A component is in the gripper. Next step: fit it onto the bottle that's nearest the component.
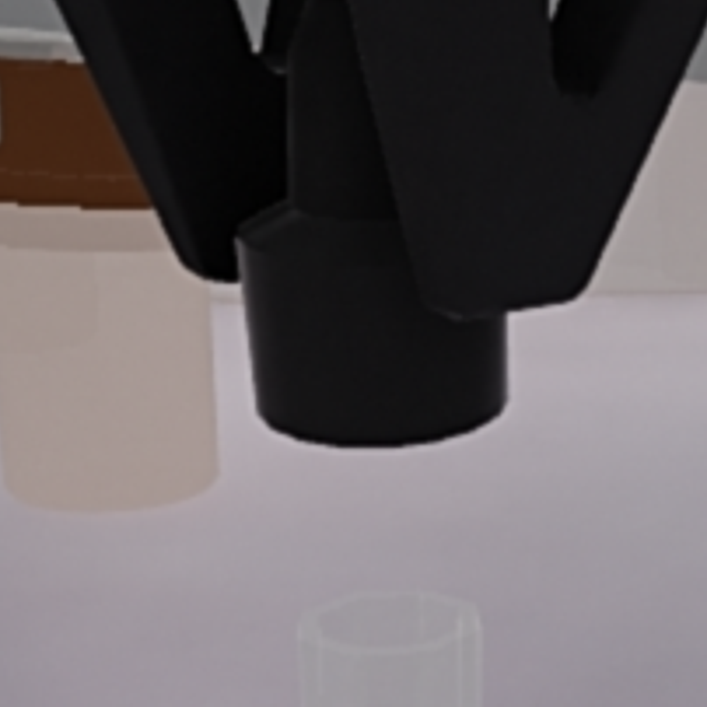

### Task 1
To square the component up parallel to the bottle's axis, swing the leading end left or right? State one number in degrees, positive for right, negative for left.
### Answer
-3
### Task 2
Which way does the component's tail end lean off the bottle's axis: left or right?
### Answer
left
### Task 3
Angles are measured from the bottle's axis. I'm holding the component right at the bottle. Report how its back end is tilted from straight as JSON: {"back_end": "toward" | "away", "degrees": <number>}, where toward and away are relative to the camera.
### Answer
{"back_end": "toward", "degrees": 9}
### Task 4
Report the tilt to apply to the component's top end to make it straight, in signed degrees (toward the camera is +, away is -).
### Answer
-9°
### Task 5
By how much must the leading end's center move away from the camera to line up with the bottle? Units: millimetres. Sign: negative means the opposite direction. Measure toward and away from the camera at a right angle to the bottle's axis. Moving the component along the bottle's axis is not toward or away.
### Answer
-3
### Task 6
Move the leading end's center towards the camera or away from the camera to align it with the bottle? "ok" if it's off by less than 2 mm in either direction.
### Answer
towards
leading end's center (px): [385, 400]
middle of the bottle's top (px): [389, 619]
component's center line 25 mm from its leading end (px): [357, 52]
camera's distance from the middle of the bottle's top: 10.1 cm
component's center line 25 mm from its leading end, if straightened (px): [380, 51]
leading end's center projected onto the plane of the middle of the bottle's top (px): [388, 603]
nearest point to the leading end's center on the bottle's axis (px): [386, 411]
